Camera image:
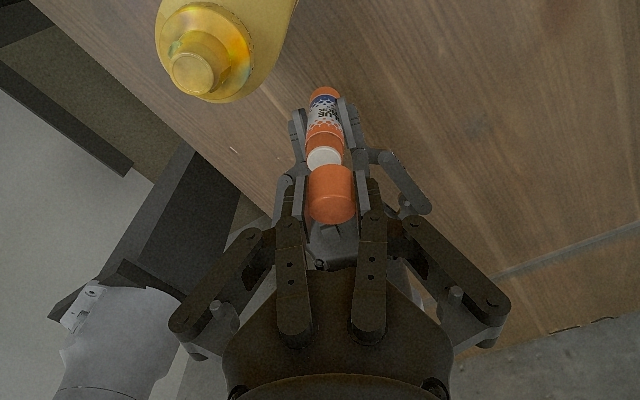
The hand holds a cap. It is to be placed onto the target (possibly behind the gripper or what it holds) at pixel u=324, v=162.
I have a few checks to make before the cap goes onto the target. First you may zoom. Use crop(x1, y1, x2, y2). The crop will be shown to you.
crop(270, 110, 390, 230)
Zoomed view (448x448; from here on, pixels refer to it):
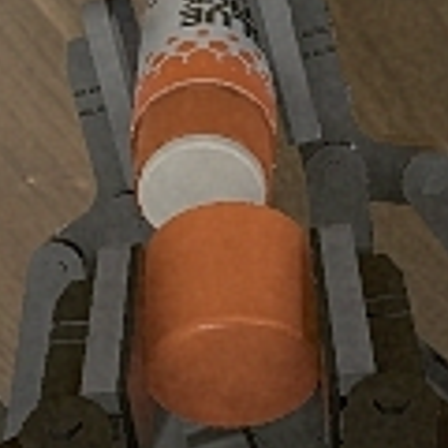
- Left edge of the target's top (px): (139, 198)
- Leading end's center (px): (228, 259)
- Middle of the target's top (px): (203, 197)
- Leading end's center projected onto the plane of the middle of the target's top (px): (227, 187)
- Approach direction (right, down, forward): [0.01, -0.64, 0.76]
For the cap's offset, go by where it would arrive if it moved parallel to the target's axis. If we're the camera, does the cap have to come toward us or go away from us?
away from us
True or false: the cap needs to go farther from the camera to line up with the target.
True
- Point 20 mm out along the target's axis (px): (203, 265)
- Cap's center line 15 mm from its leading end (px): (231, 330)
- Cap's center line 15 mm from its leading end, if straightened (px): (230, 318)
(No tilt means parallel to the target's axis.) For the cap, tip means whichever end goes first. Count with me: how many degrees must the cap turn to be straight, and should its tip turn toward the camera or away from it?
10.9 degrees, away from the camera.
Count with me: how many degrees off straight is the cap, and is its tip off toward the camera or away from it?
10.9 degrees, toward the camera.
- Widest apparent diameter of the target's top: 127 px
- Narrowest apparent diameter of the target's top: 105 px
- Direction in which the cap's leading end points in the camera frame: [0.00, -0.78, 0.63]
